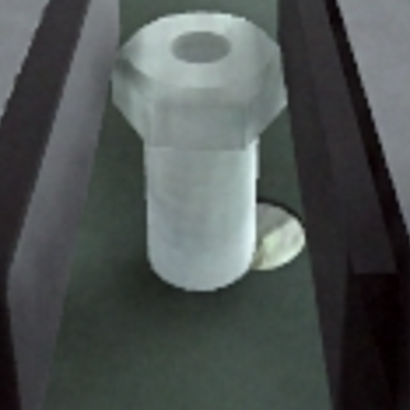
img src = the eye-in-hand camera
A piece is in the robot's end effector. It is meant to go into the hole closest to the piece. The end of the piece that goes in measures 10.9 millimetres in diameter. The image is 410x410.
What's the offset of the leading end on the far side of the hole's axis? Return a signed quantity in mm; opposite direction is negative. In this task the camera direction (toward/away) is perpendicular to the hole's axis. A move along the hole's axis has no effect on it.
-5

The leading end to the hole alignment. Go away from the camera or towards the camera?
Away

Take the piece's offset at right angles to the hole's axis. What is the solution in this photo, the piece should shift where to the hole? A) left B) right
B

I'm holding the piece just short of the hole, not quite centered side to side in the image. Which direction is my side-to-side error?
Leftward.

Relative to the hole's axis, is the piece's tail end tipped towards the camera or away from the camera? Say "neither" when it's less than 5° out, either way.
neither
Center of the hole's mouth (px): x=254, y=231
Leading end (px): x=201, y=254
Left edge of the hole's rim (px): x=203, y=231
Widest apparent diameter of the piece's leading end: 105 px
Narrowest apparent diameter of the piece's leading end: 78 px
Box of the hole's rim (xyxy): [204, 197, 305, 270]
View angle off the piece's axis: 46°
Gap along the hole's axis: 2 mm
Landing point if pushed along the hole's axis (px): x=201, y=268
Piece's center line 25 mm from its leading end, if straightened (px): x=197, y=46
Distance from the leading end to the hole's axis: 8 mm
